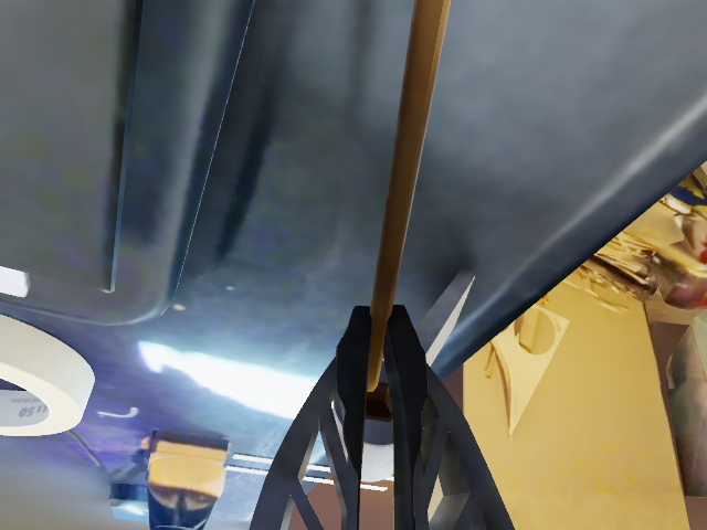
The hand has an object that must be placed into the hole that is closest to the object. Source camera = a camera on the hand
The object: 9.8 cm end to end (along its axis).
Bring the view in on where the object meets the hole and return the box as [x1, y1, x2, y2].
[300, 300, 430, 430]
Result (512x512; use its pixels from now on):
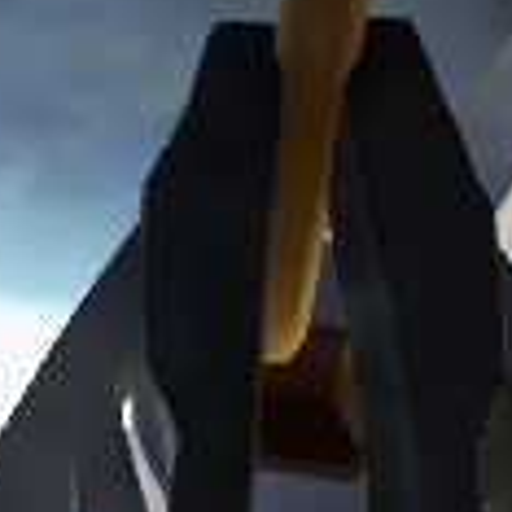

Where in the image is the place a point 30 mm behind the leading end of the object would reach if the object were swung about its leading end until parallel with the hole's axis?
(312, 107)

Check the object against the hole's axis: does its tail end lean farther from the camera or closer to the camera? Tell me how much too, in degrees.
farther, 7 degrees

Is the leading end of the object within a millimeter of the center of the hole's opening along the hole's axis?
no

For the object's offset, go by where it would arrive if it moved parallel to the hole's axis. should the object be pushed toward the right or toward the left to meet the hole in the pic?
toward the right

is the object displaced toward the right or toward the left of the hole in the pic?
toward the left

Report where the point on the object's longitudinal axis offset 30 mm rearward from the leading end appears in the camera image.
(316, 54)

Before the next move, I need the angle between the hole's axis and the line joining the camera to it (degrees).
23 degrees

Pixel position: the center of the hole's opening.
(308, 397)

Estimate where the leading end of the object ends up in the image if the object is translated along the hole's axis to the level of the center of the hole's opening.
(261, 381)

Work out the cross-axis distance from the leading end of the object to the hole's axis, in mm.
3.4 mm
